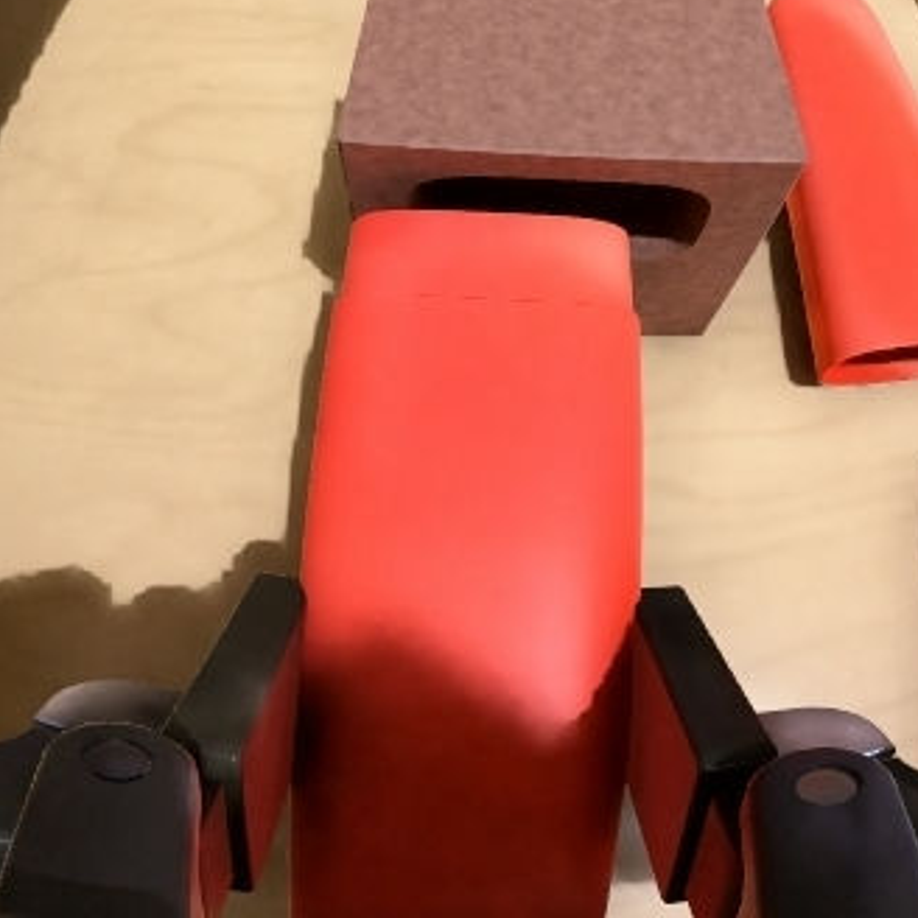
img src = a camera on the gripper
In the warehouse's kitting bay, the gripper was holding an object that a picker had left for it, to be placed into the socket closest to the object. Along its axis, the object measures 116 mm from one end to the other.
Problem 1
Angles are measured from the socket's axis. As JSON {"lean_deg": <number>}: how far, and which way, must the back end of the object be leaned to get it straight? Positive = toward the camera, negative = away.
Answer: {"lean_deg": 2}
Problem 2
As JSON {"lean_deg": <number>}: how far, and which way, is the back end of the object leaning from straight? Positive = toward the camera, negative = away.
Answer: {"lean_deg": -2}
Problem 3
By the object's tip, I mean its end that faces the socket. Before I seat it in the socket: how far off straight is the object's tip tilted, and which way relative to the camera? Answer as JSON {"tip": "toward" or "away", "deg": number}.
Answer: {"tip": "toward", "deg": 2}
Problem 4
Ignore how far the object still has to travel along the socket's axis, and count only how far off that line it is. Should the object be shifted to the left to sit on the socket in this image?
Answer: No
